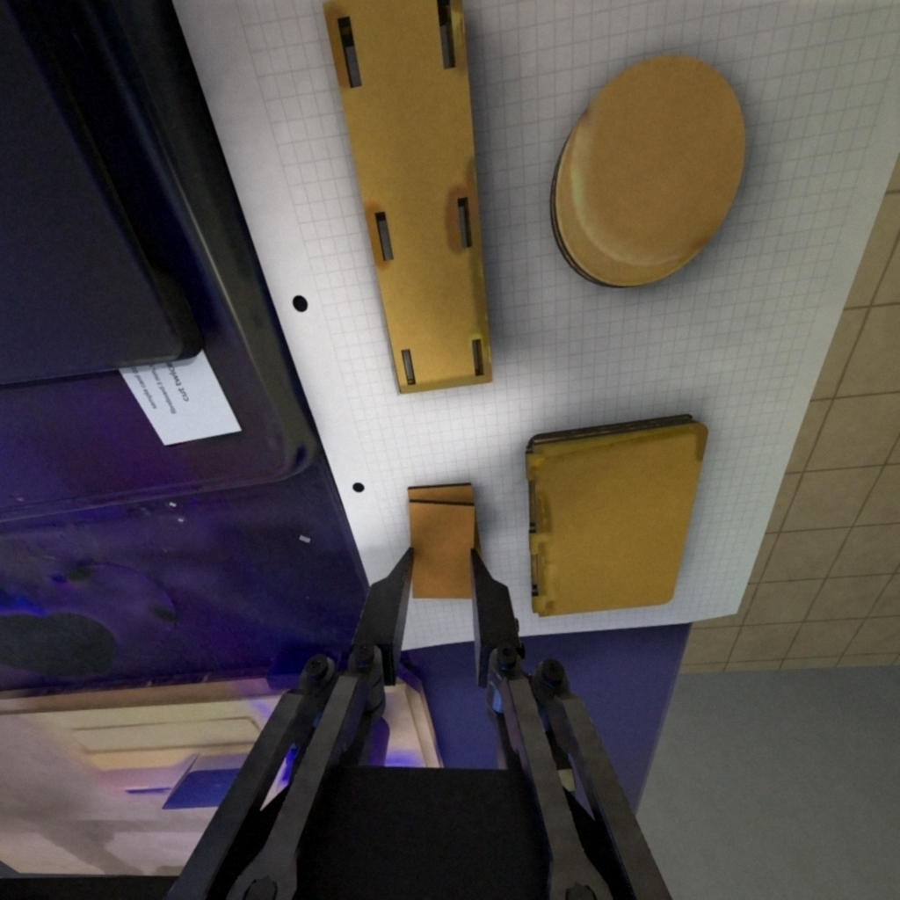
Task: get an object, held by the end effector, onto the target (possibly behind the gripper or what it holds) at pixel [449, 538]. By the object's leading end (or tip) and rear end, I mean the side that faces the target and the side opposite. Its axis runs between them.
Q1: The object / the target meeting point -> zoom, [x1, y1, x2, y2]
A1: [300, 410, 530, 640]
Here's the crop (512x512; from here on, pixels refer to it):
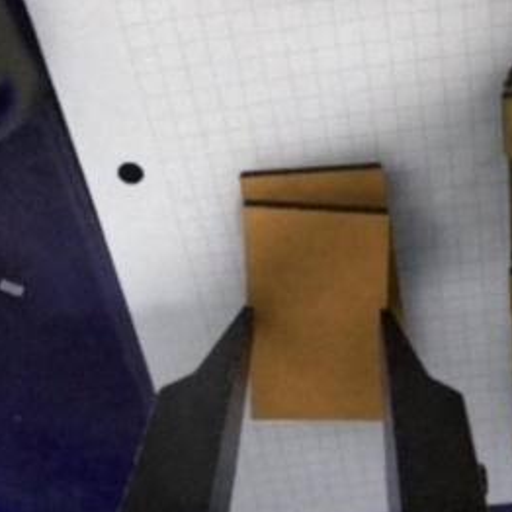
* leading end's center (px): [319, 314]
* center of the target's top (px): [332, 287]
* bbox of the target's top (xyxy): [237, 163, 413, 392]
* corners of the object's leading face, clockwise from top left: [244, 198], [396, 202], [381, 412], [252, 409]
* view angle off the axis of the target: 40°
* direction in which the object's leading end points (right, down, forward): [0.01, -0.41, 0.91]
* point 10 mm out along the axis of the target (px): [331, 318]
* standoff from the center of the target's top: 1.1 mm
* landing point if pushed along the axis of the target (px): [319, 311]

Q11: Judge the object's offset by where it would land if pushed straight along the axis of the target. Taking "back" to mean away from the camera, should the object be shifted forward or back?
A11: forward

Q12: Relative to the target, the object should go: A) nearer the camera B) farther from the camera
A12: A

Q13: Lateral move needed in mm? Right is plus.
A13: 2.9 mm

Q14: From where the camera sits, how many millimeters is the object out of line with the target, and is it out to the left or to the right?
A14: 2.9 mm, to the left

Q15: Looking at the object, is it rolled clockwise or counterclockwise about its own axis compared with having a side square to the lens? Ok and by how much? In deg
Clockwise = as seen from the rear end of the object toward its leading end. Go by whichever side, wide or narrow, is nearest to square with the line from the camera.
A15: counterclockwise, 1°

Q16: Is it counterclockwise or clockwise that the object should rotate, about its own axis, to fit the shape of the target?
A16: counterclockwise

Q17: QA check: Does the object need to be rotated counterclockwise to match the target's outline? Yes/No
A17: Yes
